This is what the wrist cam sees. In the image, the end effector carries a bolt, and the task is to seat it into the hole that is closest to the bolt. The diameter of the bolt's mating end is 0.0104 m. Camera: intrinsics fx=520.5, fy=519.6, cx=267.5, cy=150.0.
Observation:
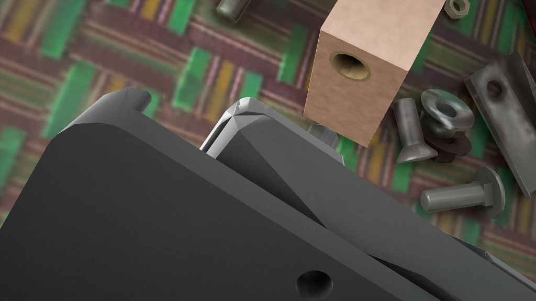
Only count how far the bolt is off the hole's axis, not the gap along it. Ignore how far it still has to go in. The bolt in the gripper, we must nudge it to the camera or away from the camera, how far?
Away from the camera, 7.4 mm.

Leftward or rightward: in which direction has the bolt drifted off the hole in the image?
Rightward
